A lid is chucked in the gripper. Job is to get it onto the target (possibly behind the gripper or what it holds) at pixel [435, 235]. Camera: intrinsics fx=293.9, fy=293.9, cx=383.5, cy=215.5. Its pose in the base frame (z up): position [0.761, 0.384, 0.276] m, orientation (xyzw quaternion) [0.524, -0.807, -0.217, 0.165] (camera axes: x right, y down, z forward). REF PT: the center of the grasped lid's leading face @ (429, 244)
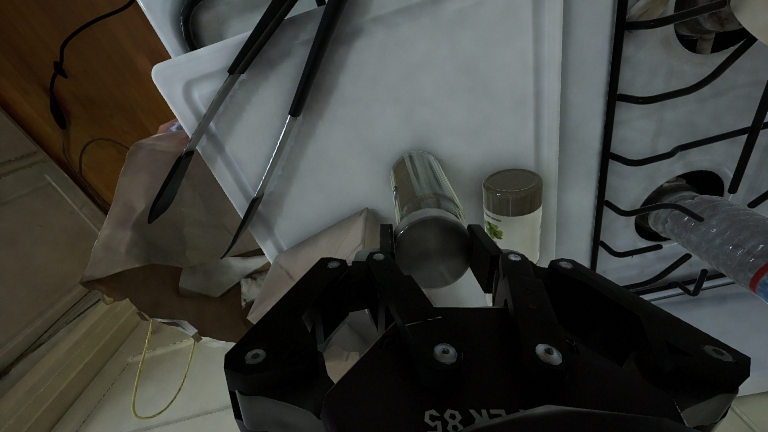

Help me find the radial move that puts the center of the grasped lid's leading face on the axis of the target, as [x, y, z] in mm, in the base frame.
[-0.6, -4.9, 0.0]

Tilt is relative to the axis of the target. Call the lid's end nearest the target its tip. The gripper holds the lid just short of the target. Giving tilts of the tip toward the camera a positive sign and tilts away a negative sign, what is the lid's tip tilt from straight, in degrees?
-13°

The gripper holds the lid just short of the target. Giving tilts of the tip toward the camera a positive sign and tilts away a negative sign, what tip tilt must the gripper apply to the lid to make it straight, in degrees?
+13°

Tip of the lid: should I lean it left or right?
Right.

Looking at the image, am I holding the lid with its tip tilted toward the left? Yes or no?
Yes

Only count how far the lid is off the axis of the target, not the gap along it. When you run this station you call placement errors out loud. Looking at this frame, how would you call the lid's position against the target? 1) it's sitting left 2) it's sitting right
1

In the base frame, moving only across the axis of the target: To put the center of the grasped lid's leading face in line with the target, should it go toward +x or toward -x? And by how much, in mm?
-x, 0.6 mm

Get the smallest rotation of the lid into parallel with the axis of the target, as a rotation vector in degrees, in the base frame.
[-4, -13, 0]

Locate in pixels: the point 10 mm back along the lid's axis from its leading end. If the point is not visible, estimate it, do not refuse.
(432, 252)

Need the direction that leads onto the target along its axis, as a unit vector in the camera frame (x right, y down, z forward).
[-0.04, -0.52, 0.85]

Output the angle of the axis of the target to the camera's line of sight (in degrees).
37°

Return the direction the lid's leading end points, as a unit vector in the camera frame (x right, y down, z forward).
[-0.02, -0.31, 0.95]

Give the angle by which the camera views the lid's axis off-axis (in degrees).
26°

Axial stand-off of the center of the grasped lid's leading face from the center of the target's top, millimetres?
7.2 mm

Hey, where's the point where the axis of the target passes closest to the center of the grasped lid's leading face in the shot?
(437, 242)

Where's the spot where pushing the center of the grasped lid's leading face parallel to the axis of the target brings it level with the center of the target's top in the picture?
(426, 237)

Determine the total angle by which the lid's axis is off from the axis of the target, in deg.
13°
